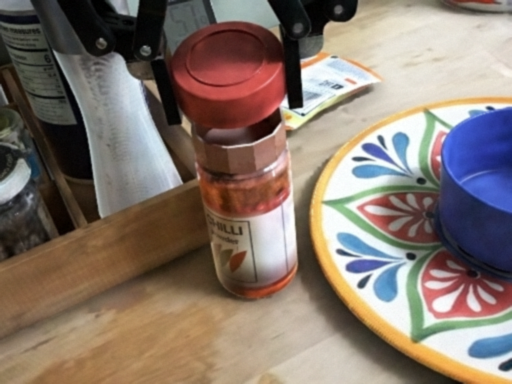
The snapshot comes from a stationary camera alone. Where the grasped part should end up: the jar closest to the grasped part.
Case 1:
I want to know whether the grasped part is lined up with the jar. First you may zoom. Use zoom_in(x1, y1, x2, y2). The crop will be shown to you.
zoom_in(140, 30, 320, 210)
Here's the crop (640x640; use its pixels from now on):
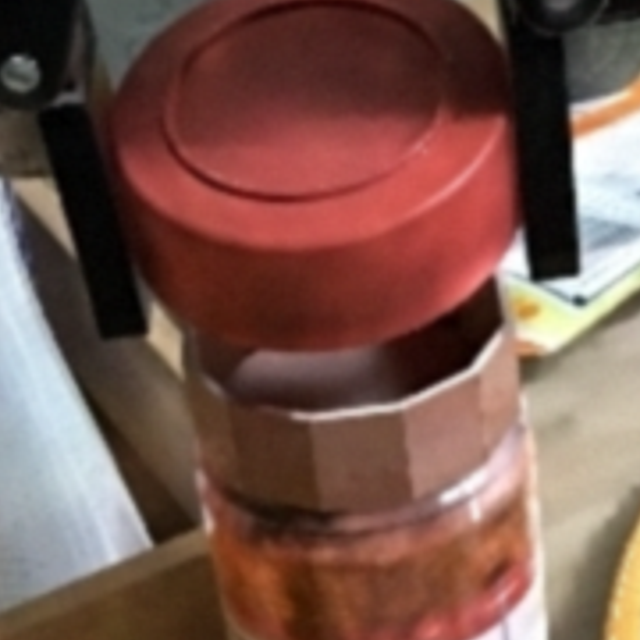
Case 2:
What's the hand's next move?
Tilt the grasped part's tail end 13.6° away from the camera, pivoting on its lower end. Then guide it straight on.
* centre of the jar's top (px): [345, 318]
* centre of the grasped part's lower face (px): [326, 203]
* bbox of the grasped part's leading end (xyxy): [130, 69, 525, 353]
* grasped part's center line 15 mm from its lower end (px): [311, 123]
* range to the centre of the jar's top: 31.2 cm
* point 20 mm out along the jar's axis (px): [327, 199]
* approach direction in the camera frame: [0.11, 0.76, 0.65]
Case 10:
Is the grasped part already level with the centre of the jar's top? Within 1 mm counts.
no
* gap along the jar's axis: 19 mm
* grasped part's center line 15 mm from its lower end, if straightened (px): [312, 108]
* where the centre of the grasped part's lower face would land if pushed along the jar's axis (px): [343, 315]
